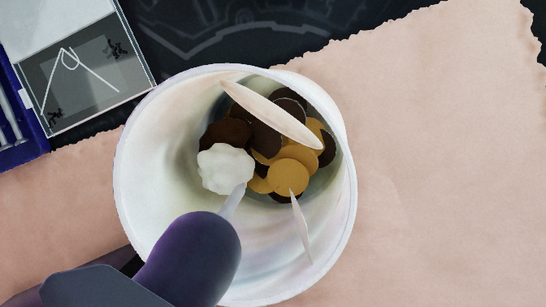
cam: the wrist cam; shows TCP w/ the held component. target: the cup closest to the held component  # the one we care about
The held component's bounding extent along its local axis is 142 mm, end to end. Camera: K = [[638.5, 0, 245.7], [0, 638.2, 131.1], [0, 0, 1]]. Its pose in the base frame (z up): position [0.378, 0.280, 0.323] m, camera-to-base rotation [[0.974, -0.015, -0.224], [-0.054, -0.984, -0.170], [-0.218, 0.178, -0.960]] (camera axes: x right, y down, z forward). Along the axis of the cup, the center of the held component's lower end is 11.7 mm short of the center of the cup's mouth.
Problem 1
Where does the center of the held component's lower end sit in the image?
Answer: (243, 184)

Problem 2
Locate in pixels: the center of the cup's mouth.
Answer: (229, 190)

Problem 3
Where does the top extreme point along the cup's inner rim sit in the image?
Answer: (228, 69)

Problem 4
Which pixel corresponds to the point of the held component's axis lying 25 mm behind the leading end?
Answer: (229, 207)

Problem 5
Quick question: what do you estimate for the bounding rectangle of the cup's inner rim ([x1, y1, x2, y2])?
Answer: [117, 69, 351, 303]

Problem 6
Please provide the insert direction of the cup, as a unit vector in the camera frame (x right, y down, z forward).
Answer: [0.22, -0.18, 0.96]

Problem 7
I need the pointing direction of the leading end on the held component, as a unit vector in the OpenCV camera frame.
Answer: [0.18, -0.21, 0.96]

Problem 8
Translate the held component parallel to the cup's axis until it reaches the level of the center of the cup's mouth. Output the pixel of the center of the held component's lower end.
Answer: (250, 175)

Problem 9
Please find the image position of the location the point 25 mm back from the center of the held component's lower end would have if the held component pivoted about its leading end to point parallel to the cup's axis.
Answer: (225, 204)

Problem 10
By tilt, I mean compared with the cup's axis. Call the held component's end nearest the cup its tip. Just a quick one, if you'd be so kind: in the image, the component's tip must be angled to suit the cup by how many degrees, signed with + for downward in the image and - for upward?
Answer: +2°

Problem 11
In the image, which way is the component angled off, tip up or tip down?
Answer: Tip up

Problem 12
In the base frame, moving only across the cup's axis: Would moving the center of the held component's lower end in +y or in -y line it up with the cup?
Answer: -y

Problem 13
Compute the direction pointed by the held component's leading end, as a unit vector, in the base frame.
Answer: [-0.04, 0.04, -1.00]

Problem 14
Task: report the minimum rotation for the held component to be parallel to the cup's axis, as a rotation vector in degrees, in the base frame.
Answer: [-2, -2, 0]

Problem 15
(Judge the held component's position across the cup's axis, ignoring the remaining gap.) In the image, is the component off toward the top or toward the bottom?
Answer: Top

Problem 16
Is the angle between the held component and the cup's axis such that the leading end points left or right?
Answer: left
